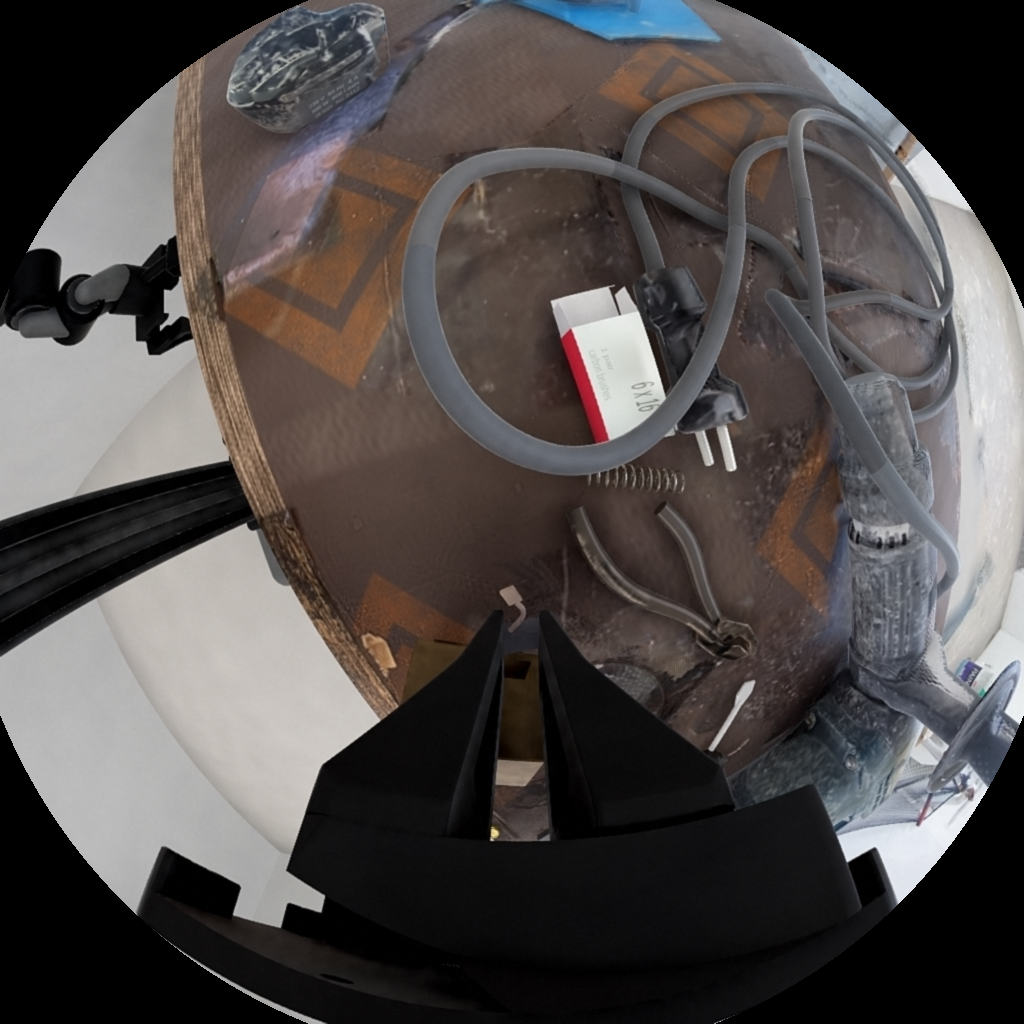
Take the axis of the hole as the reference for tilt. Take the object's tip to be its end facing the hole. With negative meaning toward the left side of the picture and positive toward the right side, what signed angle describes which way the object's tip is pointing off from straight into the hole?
+9°
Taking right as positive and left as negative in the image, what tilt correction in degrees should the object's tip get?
-9°
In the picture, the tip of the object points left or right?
right
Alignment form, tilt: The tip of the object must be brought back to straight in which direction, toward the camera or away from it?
The tip must be brought back 5° toward the camera.
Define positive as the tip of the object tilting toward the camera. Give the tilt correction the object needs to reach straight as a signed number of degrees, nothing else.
5
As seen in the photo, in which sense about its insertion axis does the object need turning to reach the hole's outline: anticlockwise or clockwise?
clockwise
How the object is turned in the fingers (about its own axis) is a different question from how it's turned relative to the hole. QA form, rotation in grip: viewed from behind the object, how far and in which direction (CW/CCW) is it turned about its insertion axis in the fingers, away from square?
12° CCW
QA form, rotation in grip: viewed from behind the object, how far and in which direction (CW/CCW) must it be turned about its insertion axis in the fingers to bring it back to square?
12° CW
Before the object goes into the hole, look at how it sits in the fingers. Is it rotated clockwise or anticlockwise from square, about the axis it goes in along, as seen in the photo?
It's rotated anticlockwise from square.
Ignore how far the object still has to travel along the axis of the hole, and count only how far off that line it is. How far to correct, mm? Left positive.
1.8 mm
